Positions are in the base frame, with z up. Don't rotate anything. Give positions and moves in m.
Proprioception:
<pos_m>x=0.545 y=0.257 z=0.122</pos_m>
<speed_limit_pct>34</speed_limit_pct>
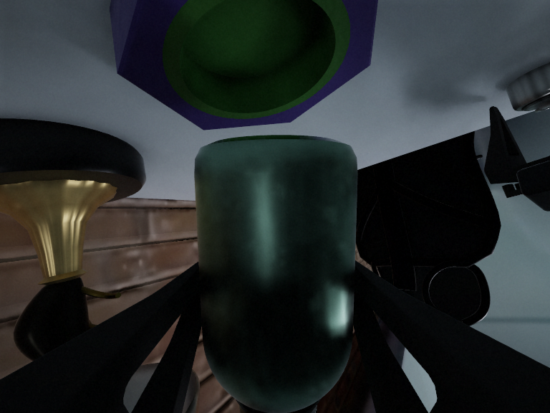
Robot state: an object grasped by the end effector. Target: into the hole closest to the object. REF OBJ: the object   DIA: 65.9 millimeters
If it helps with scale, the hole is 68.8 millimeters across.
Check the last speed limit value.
34%
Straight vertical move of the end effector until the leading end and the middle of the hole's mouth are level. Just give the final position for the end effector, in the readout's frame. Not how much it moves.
x=0.545 y=0.257 z=0.084
